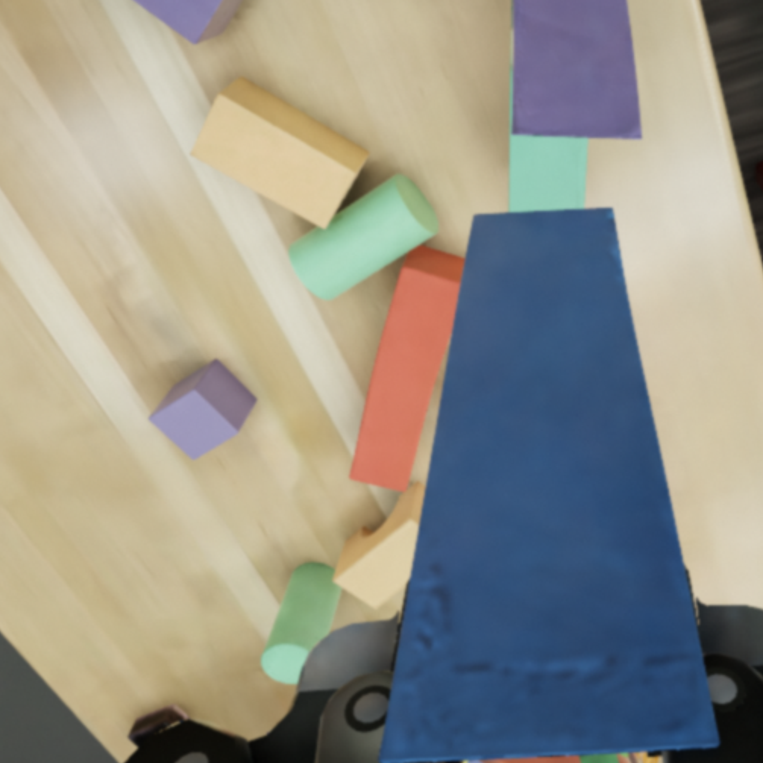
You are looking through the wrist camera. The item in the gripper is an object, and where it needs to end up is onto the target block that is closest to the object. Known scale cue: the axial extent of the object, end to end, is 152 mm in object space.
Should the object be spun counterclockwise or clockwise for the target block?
Clockwise
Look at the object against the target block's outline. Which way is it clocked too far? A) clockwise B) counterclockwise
B
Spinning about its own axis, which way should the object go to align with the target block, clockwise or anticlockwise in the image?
It should go clockwise.
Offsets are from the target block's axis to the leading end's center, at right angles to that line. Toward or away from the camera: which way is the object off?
Away from the camera
